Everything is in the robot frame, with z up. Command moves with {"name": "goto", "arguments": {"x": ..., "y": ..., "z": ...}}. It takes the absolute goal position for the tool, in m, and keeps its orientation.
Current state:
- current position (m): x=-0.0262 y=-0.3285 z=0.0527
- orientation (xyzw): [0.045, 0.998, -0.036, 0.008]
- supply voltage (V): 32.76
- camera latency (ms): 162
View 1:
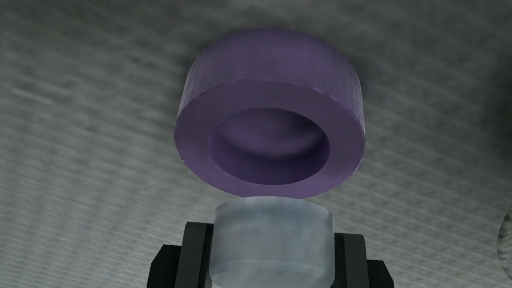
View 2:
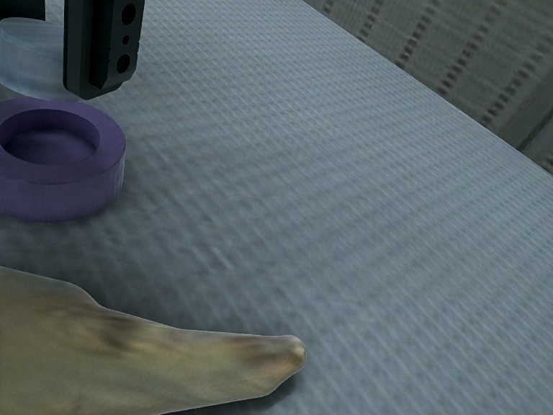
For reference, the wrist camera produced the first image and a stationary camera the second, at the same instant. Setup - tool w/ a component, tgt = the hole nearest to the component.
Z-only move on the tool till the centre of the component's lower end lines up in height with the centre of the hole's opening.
{"name": "goto", "arguments": {"x": -0.0262, "y": -0.3285, "z": 0.0314}}
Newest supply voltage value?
32.76 V
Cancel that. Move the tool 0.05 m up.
{"name": "goto", "arguments": {"x": -0.0262, "y": -0.3285, "z": 0.1027}}
